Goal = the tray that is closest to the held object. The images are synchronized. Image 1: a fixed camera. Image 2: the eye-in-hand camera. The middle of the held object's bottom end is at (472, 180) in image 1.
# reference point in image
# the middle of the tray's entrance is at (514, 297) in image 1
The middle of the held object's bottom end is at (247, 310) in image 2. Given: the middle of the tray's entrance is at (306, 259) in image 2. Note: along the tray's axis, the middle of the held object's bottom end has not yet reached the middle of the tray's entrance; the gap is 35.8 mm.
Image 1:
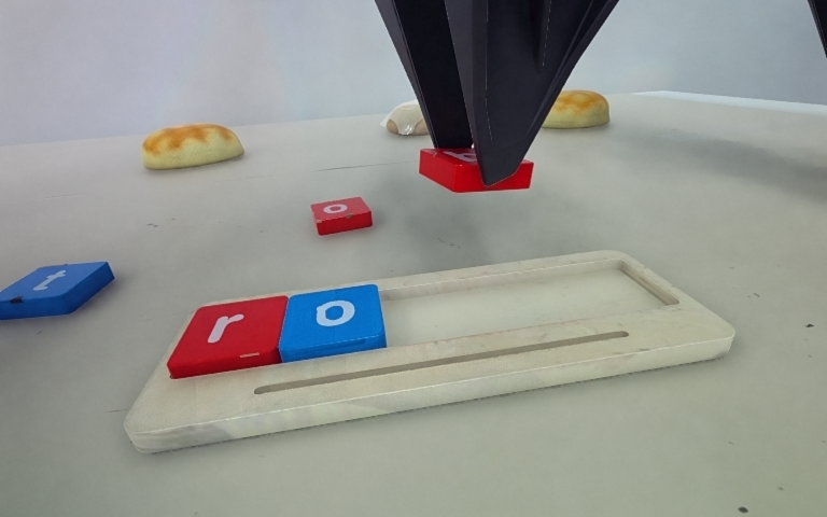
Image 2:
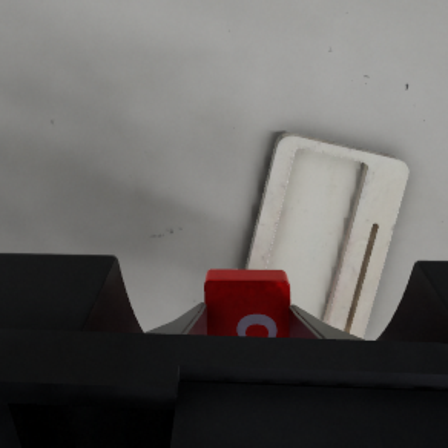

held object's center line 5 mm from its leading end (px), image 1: (473, 166)
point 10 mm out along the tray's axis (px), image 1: (515, 272)
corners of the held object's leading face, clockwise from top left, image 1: (416, 172), (485, 170), (533, 188), (454, 193)
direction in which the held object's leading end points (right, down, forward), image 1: [-0.05, 0.91, 0.41]
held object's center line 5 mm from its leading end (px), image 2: (247, 318)
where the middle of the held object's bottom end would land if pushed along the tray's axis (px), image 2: (245, 260)
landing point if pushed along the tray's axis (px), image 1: (471, 264)

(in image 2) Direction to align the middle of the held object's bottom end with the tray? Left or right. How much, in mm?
right, 28 mm

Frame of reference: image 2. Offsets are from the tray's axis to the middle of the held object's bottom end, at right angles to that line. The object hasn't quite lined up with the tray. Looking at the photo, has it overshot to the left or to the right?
It has overshot to the left.

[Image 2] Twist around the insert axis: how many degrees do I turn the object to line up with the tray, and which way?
14°, clockwise

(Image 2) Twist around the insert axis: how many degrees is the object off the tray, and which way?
14°, counterclockwise

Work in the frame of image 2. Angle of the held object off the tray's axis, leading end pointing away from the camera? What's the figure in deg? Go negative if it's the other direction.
+7

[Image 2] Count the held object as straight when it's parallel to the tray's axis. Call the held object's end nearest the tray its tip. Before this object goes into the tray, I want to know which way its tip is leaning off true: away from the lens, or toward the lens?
Away from the lens

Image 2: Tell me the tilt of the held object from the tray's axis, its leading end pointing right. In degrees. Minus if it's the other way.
-1

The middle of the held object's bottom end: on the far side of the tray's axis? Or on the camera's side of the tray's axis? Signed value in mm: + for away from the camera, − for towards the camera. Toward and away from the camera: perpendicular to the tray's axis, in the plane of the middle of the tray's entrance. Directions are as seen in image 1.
+24

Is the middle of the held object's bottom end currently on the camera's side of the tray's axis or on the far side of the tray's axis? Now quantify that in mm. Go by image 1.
far side, 24 mm
